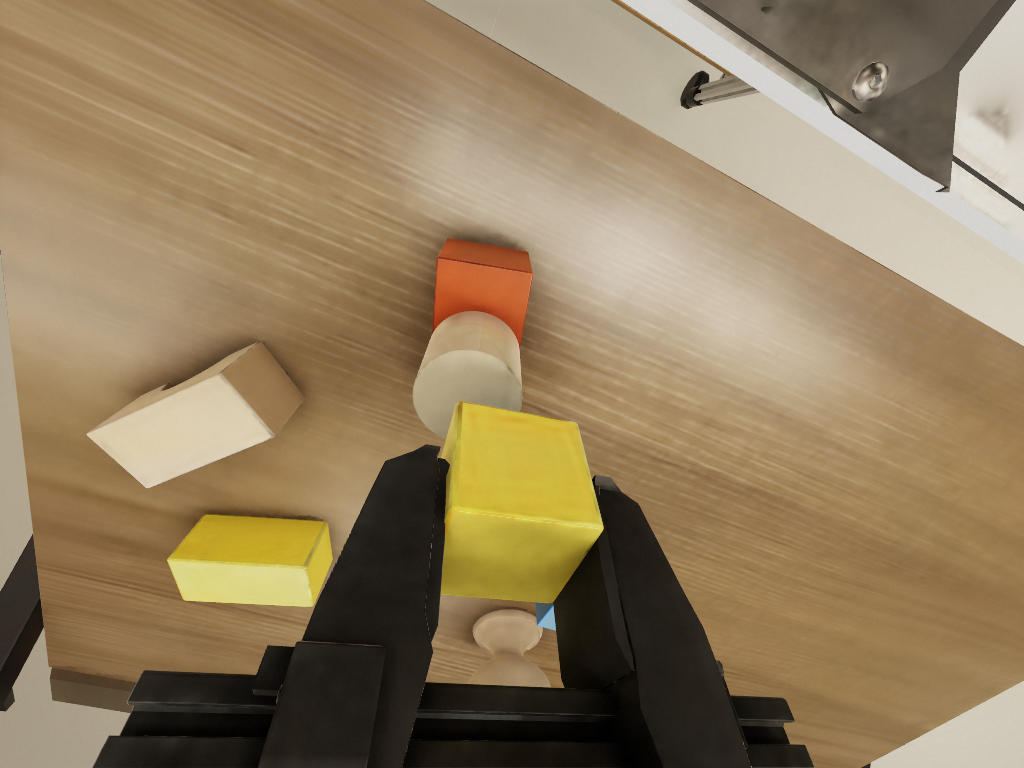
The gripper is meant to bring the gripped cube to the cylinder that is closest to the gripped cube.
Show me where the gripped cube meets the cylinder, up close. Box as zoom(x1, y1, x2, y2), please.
zoom(340, 280, 680, 620)
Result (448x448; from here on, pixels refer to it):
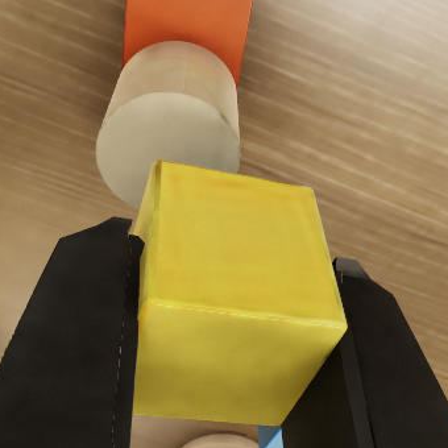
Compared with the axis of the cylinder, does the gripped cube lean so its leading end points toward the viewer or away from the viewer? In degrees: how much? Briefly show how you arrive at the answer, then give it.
If it were straight, the gripped cube would be seen about 38° from end-on
It's seen about 47° from end-on
Its back end leans 47 - 38 = 9° away from the viewer, so its leading end points toward the viewer
Answer: 9° toward
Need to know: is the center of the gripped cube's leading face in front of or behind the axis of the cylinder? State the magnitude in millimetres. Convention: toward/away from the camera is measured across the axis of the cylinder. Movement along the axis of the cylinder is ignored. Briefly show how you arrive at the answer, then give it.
Leading end at (214, 228), cylinder at (168, 158)
Gap along the axis ≈ 14.3 mm
Pushed straight on, it lands at (214, 186)
Its miss has a component of 25.1 px away from the viewer
Scale that way ≈ 4.05 px/mm
Offset = 25.1 / 4.05 = 6.2 mm
Answer: 6.2 mm behind
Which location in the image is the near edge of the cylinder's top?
(171, 91)
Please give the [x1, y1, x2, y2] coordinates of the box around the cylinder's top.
[95, 92, 240, 216]
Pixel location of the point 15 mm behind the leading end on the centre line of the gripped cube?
(218, 294)
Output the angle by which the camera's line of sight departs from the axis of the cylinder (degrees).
32
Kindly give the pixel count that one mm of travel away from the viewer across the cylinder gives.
4.2
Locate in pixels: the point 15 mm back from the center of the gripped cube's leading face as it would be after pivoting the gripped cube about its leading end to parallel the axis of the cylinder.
(214, 285)
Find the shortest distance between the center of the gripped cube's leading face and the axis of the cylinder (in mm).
11.6
